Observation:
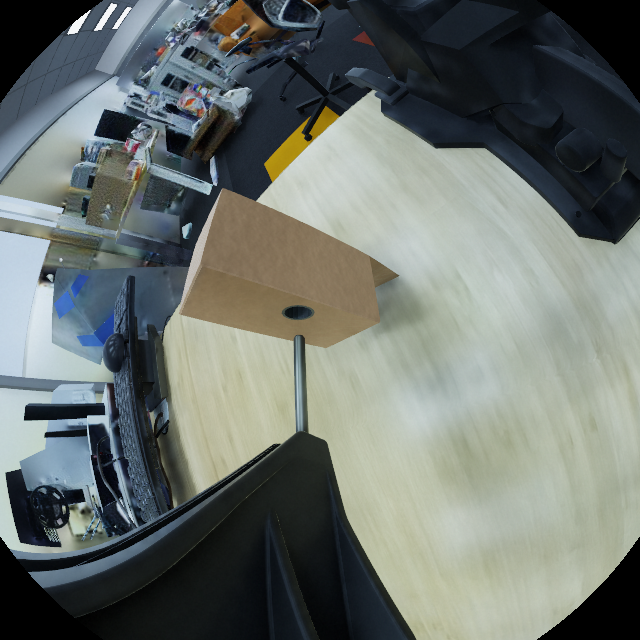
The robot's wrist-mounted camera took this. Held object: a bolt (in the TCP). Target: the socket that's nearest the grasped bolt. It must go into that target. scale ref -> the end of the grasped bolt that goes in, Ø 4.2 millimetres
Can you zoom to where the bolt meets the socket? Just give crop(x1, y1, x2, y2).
crop(240, 290, 380, 430)
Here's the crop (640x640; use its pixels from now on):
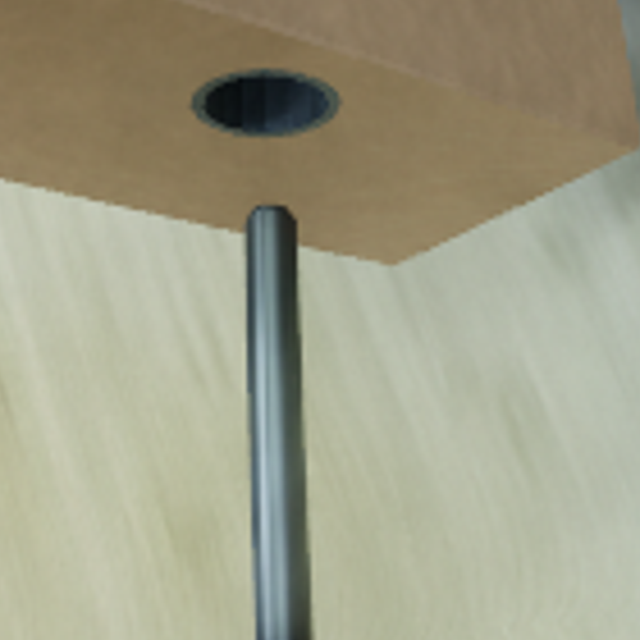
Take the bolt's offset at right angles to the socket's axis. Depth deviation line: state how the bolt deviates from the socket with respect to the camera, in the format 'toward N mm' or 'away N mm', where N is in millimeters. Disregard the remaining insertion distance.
away 3.2 mm
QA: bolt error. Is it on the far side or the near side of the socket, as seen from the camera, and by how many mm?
Far side, 3.2 mm
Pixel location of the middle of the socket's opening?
(265, 105)
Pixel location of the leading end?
(270, 211)
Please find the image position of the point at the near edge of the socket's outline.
(265, 75)
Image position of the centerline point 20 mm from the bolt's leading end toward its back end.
(277, 455)
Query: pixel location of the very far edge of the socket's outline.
(266, 132)
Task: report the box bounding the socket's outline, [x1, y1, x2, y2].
[203, 75, 327, 132]
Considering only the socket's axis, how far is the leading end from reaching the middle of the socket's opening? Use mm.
8.0 mm
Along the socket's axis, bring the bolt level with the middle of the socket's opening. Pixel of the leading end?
(269, 122)
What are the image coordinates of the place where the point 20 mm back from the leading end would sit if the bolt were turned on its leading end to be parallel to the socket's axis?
(274, 456)
